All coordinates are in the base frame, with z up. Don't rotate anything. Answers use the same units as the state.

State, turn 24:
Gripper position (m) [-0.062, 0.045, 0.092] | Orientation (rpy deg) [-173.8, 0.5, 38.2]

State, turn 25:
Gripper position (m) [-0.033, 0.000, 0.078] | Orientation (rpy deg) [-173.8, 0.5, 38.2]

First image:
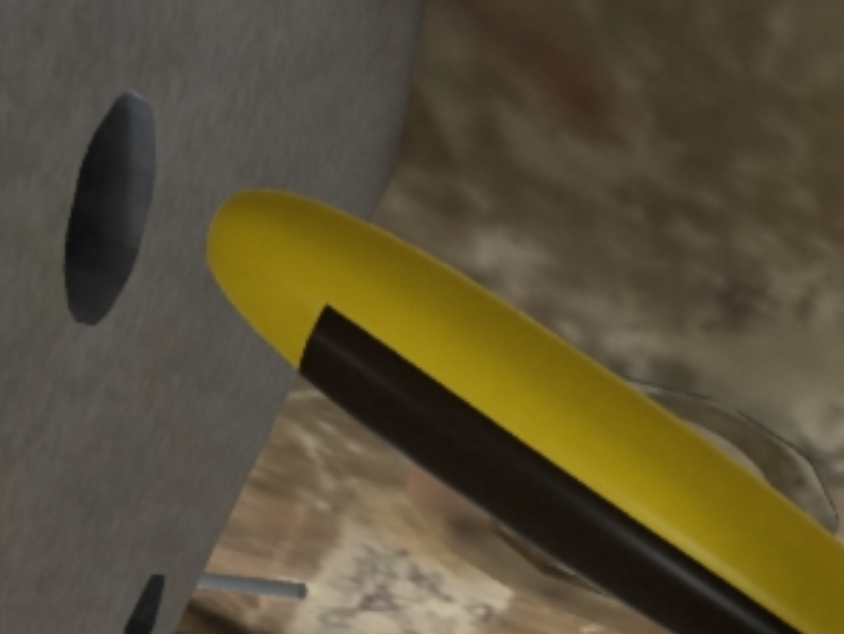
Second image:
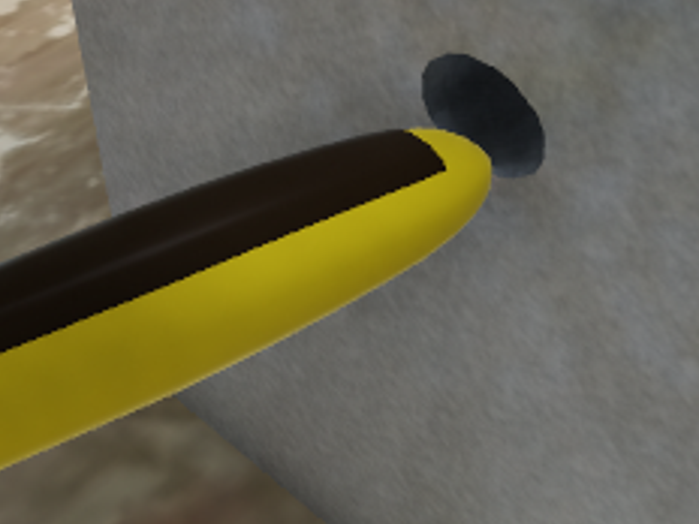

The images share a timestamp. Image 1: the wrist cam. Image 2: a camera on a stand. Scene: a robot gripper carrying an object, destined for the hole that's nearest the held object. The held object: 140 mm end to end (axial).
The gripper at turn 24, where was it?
[-0.062, 0.045, 0.092]
